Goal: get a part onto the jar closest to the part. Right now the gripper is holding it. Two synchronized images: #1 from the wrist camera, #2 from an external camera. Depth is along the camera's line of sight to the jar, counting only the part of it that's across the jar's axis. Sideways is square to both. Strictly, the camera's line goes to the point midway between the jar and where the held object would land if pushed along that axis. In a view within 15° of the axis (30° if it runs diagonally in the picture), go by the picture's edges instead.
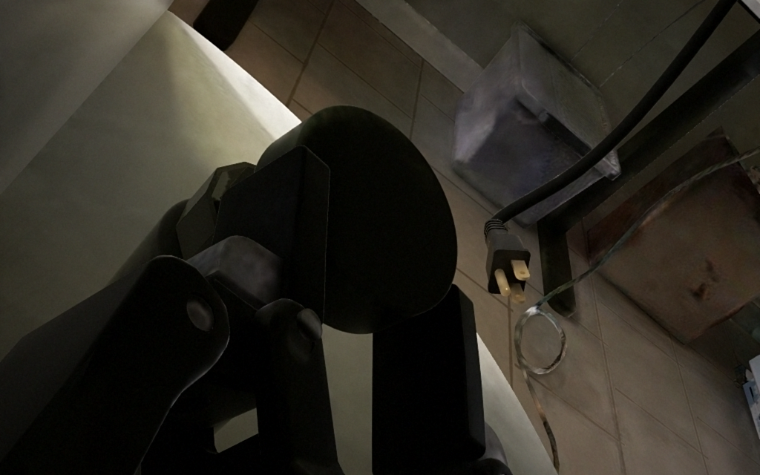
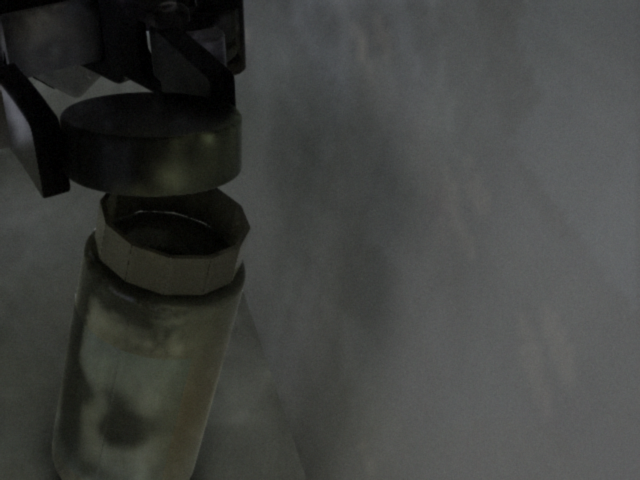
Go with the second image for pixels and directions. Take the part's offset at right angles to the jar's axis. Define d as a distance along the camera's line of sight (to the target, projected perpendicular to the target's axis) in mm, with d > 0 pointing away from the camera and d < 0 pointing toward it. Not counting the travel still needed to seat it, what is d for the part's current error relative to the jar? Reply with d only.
2.8
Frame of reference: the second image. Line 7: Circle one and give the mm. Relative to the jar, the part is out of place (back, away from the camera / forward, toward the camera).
Back, away from the camera, 2.8 mm
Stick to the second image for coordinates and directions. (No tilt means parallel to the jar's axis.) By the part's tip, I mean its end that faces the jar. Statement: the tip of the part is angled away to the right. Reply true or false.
true
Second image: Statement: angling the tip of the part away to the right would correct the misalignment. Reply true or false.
false
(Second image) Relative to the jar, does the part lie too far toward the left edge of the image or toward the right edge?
It lies too far toward the left edge.
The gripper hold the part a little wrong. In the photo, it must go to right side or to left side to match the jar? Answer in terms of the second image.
Right side
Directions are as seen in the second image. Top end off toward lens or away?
away
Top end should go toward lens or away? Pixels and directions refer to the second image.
toward
